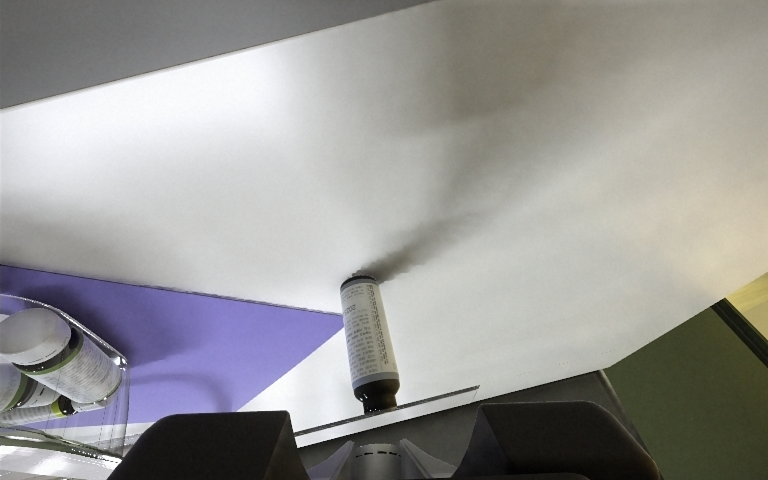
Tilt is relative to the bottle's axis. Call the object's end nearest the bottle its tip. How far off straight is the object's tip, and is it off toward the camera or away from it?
10°, away from the camera

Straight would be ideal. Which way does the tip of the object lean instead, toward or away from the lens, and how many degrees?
Away from the lens, 10°

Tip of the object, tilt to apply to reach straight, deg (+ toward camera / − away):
10°

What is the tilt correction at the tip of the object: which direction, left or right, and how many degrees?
Left, 9°

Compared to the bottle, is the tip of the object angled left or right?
Right.

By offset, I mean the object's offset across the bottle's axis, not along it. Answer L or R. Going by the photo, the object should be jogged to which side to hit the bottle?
R

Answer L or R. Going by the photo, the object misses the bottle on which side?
L
